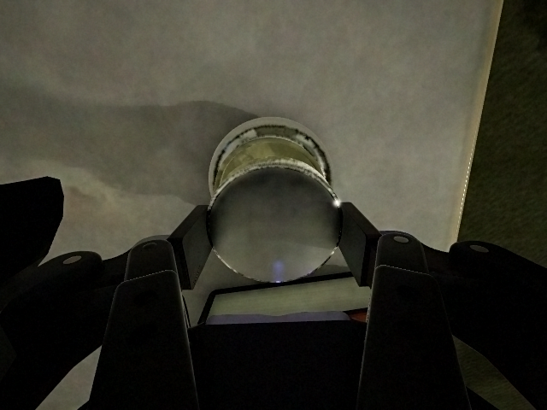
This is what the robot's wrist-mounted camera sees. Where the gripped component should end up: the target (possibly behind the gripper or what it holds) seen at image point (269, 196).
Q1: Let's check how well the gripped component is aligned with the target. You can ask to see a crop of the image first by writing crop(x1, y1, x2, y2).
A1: crop(140, 80, 360, 300)
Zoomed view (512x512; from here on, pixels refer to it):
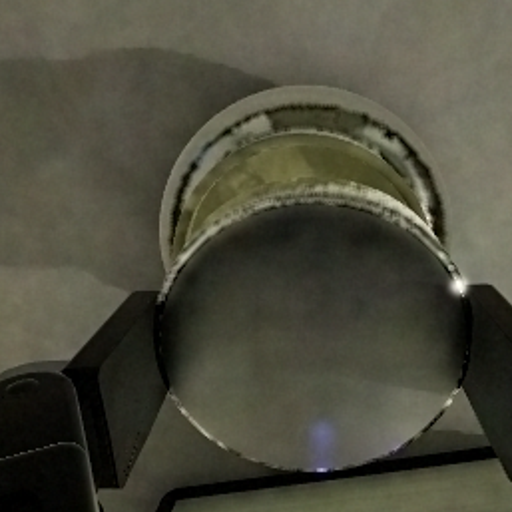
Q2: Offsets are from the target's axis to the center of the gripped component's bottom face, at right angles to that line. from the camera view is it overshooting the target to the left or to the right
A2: to the right
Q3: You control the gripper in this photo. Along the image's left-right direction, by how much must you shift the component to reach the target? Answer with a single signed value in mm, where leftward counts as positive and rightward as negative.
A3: +3.2 mm
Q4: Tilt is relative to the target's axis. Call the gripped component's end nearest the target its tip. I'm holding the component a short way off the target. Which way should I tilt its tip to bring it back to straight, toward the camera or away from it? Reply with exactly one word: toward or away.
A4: away
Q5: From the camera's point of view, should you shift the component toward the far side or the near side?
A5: The near side
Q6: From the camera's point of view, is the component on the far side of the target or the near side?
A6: The far side
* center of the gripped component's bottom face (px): [313, 320]
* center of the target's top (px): [302, 270]
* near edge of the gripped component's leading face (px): [324, 176]
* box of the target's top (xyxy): [171, 133, 434, 386]
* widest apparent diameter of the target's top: 265 px
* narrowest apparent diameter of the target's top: 251 px
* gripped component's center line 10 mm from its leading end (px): [313, 344]
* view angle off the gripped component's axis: 28.0°
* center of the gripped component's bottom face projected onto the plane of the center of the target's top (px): [313, 302]
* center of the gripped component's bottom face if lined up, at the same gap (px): [300, 285]
